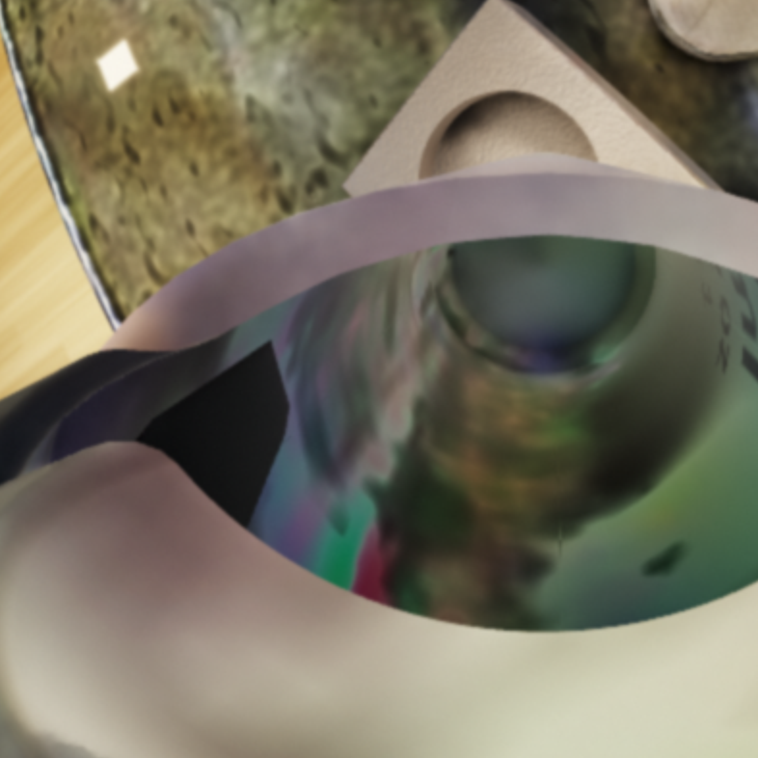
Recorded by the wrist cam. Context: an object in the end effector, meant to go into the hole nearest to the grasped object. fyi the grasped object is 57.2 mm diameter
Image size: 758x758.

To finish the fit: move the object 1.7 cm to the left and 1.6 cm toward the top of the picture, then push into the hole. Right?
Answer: No. Swing the object's back end 13 degrees to the left and 5 degrees toward the bottom of the picture, pivoting on its leading end. Then make that move, and slide it straight in.

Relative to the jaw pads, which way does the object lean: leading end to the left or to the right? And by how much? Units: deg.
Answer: 0 degrees

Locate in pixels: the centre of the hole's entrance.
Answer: (506, 187)

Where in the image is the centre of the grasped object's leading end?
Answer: (543, 261)

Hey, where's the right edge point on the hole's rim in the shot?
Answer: (602, 191)

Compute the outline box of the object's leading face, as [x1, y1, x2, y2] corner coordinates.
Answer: [448, 165, 638, 352]

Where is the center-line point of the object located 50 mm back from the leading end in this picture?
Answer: (543, 309)

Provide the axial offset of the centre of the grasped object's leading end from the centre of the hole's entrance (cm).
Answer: 2.4 cm

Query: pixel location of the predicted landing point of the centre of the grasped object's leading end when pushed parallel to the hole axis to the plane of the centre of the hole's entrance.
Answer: (562, 241)
